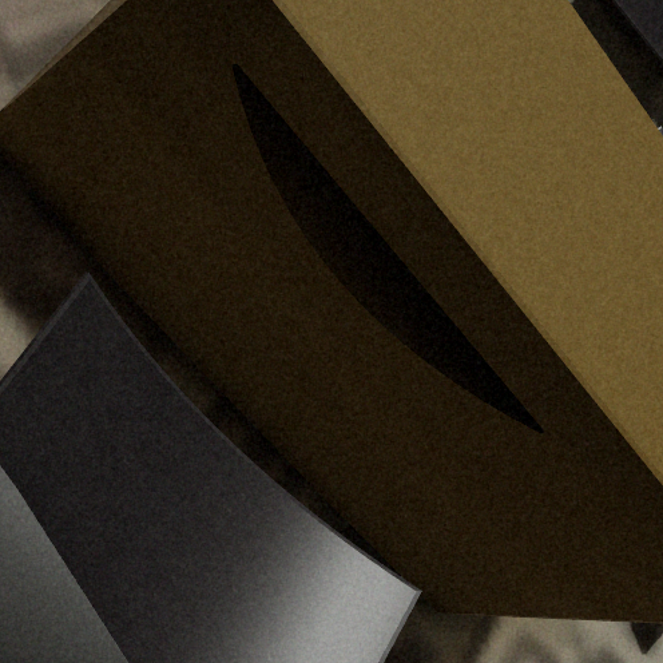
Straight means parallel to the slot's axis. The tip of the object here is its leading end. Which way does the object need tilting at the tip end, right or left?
Right

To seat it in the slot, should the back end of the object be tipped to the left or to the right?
left

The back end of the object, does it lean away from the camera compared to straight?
Yes

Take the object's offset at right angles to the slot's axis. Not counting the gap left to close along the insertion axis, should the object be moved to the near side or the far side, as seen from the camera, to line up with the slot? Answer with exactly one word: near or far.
near

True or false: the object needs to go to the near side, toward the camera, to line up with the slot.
True

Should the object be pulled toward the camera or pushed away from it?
pulled
